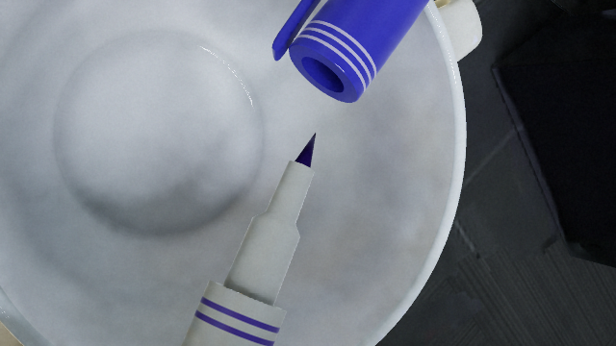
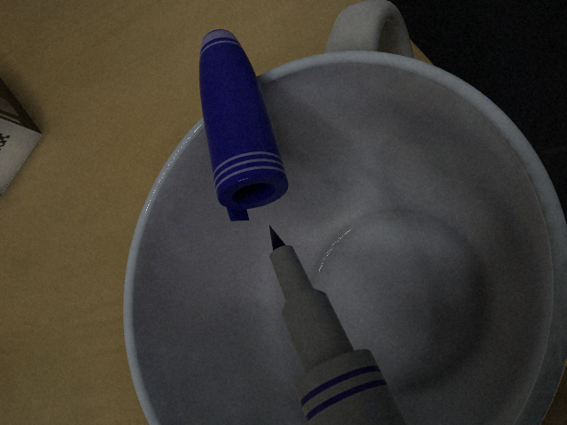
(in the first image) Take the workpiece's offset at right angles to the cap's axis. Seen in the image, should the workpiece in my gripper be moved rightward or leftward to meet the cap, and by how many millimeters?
Leftward, 6.0 mm
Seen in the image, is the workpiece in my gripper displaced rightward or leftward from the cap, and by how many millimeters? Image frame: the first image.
Rightward, 6.0 mm
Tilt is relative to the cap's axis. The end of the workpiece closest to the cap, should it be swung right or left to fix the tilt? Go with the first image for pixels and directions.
It should be swung right.
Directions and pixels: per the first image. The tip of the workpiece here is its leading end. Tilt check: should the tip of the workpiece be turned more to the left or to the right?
right
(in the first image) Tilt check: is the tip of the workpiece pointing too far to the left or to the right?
left
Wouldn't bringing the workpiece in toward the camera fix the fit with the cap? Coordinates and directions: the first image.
No
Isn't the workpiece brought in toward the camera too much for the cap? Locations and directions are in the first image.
Yes
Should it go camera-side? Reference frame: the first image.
No.
